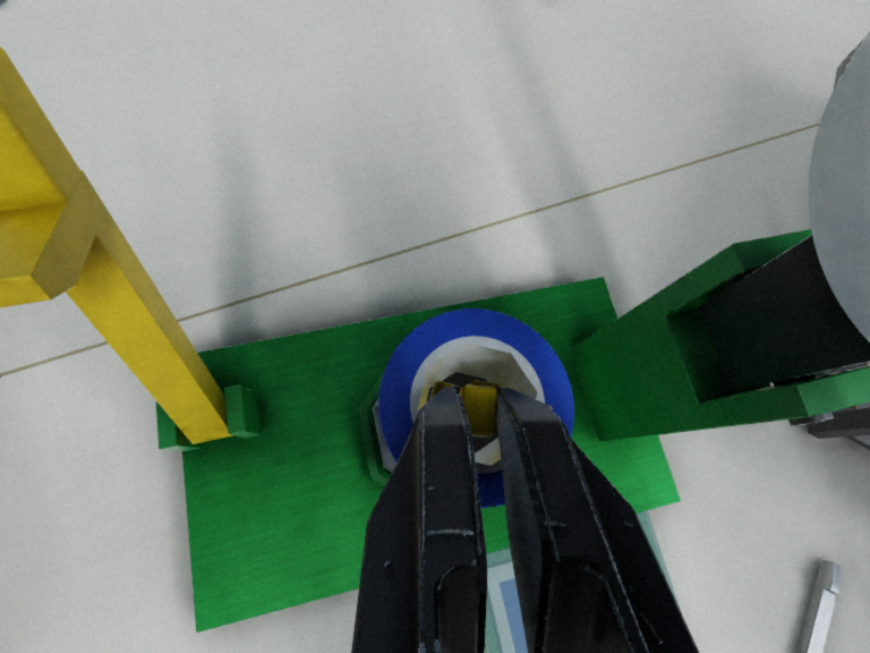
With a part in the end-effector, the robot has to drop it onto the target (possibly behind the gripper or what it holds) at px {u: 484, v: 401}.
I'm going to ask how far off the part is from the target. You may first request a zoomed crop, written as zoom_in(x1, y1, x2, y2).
zoom_in(420, 340, 540, 460)
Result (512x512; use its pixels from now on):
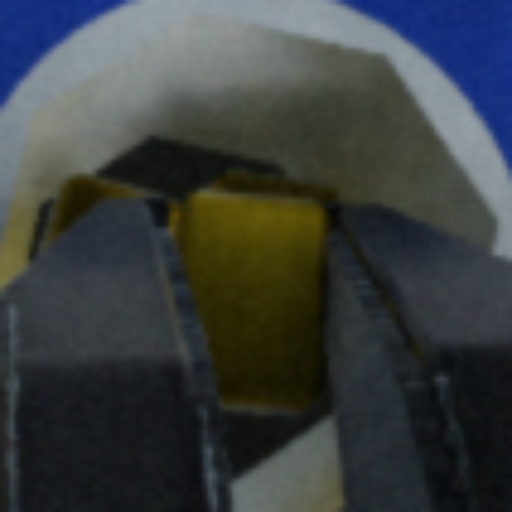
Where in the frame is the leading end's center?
(240, 310)
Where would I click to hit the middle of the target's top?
(273, 262)
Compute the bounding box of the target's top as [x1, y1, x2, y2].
[197, 163, 347, 365]
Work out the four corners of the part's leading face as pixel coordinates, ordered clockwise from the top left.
(174, 205), (316, 217), (307, 417), (161, 405)
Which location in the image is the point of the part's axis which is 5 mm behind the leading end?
(247, 302)
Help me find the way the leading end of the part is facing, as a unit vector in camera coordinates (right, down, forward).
[0.01, 0.26, 0.97]
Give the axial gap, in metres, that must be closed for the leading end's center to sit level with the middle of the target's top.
Hard to tell from nearly end-on: probably 0.0060 to 0.0190 m. A side view would help.
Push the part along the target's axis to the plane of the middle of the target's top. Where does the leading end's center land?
(214, 326)
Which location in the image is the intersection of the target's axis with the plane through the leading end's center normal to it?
(303, 242)
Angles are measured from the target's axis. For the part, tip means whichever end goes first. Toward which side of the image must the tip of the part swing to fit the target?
Left
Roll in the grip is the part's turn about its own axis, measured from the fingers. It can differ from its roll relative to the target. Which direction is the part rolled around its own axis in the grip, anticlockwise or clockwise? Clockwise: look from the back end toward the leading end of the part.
Clockwise
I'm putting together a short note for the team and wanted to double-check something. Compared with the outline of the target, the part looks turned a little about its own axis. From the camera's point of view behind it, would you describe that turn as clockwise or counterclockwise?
Counterclockwise
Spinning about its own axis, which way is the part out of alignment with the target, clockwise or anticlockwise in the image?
It's out anticlockwise.
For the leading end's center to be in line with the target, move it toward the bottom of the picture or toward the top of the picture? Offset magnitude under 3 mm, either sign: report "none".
Up
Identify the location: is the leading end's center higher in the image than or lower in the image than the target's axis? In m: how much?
0.0038 m lower
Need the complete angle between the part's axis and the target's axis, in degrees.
6
